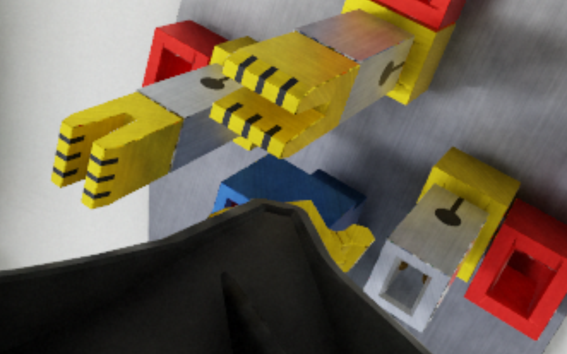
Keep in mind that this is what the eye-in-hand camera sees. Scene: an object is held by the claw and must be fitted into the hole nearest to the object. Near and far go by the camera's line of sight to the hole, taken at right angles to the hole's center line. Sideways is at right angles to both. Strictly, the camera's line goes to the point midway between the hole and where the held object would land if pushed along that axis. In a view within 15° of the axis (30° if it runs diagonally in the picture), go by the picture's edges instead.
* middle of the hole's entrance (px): [404, 286]
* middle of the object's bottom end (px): [361, 246]
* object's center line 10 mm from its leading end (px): [335, 250]
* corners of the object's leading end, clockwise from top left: [367, 225], [377, 240], [355, 266], [346, 251]
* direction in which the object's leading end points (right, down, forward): [0.73, 0.04, 0.69]
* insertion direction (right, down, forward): [0.44, -0.24, 0.87]
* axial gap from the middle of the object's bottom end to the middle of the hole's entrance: 3.5 mm
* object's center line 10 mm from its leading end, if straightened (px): [346, 262]
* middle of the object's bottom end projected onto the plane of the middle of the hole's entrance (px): [366, 240]
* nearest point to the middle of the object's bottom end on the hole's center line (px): [399, 292]

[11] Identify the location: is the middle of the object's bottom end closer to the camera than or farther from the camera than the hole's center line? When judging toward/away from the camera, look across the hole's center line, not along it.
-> closer

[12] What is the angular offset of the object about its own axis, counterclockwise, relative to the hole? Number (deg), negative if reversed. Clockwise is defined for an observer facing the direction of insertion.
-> -13

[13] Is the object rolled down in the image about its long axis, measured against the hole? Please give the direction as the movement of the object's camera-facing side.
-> yes

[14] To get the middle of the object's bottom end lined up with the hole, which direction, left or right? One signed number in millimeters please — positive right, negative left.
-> 16.5

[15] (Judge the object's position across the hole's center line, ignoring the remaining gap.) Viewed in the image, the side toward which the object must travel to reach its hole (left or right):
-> Right

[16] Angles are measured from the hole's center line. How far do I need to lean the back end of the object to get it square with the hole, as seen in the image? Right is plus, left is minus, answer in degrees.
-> 26°

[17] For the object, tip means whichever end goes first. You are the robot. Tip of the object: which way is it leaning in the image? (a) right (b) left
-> a

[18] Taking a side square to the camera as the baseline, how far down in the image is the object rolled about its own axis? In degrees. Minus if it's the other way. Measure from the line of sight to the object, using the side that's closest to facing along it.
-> -31
